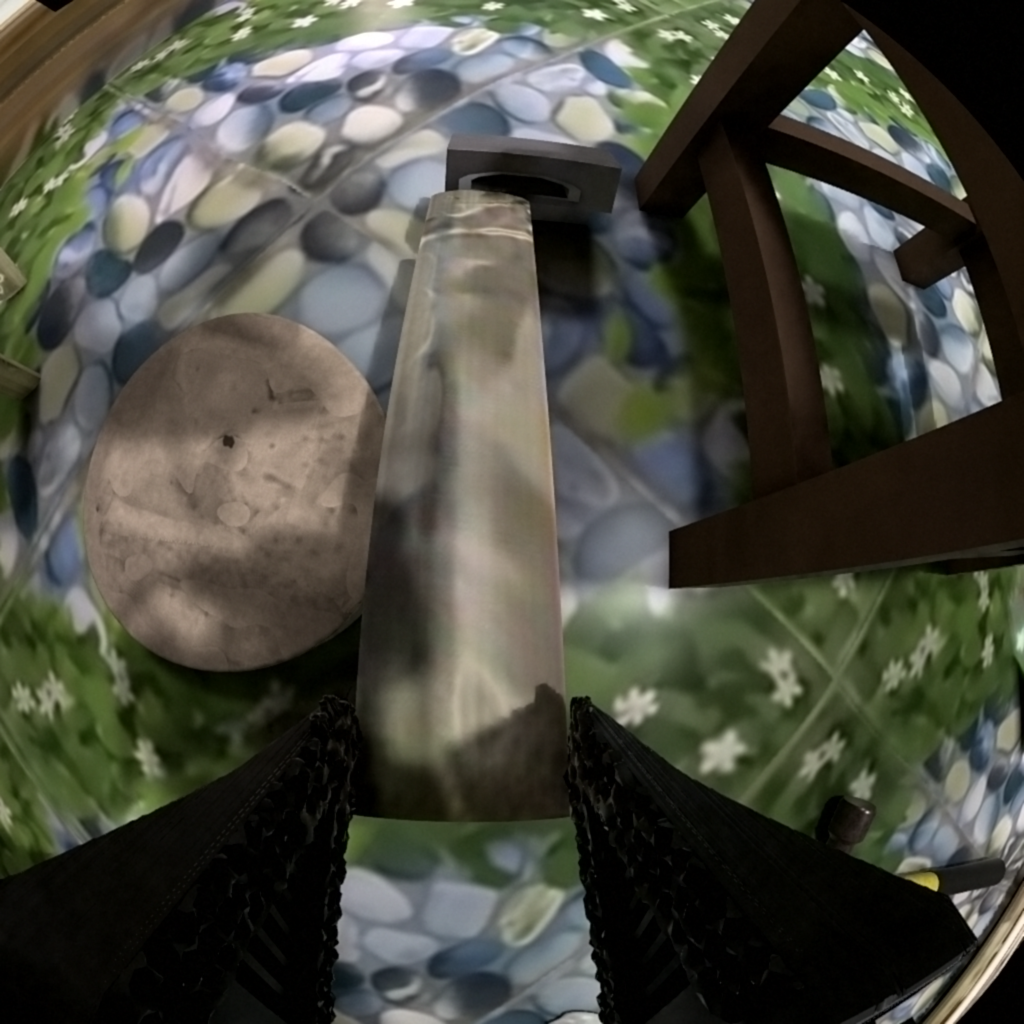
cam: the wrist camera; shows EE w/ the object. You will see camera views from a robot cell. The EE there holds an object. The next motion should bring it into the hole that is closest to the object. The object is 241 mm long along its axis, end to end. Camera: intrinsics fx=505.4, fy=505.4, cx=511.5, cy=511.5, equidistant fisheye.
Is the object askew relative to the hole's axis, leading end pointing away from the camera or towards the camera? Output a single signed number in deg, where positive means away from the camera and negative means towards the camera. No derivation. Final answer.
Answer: -6
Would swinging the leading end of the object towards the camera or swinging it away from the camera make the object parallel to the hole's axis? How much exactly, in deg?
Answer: away, 6 degrees
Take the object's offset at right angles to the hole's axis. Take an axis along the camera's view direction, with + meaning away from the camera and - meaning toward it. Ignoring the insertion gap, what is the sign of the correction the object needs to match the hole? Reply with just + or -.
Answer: -
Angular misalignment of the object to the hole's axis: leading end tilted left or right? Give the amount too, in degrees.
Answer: 0 degrees
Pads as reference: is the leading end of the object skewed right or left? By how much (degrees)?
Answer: 0 degrees
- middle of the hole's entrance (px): (520, 184)
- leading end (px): (480, 198)
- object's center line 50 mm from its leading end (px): (476, 249)
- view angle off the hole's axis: 18 degrees
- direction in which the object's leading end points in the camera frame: [-0.02, -0.87, 0.49]
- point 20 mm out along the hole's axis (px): (522, 197)
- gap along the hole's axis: 4.9 mm
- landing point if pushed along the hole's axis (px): (480, 195)
